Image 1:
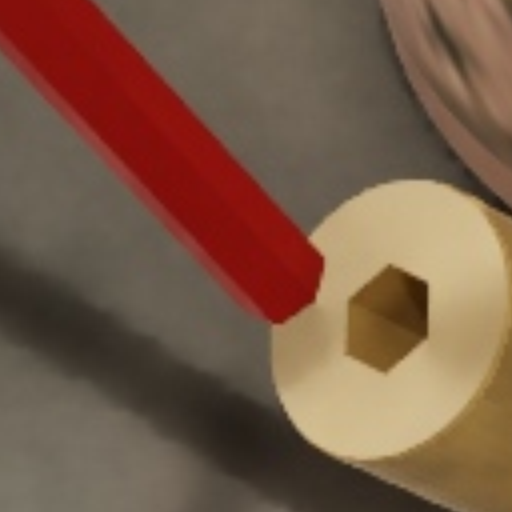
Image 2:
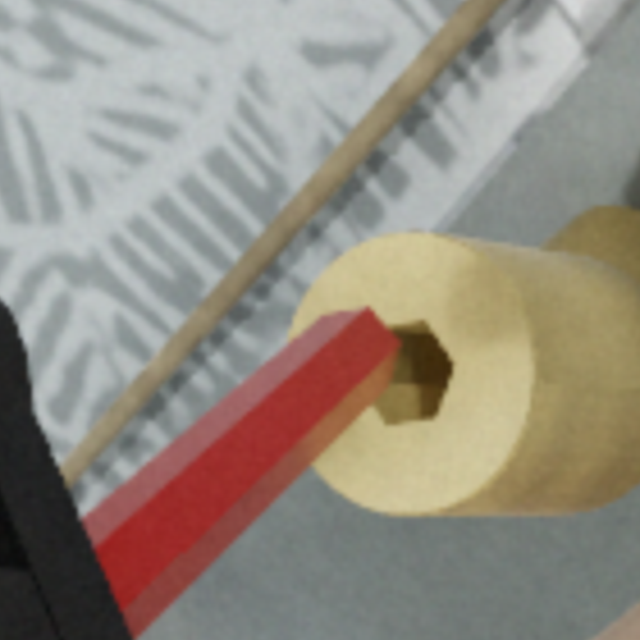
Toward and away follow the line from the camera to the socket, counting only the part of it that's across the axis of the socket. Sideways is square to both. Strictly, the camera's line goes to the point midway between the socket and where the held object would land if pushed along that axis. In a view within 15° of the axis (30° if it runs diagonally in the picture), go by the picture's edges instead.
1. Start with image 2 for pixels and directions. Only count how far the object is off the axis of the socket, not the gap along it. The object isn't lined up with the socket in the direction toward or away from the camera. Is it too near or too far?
Too near
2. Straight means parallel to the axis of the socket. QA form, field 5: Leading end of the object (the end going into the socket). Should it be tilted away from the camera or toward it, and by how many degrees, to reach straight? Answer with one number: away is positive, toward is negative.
-14°
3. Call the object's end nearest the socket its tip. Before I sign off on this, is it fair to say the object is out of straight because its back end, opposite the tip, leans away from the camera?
No
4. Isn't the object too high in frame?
Yes
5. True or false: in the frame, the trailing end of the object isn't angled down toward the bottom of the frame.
False
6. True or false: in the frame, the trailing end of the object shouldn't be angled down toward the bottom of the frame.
True
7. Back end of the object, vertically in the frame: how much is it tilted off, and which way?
15°, down
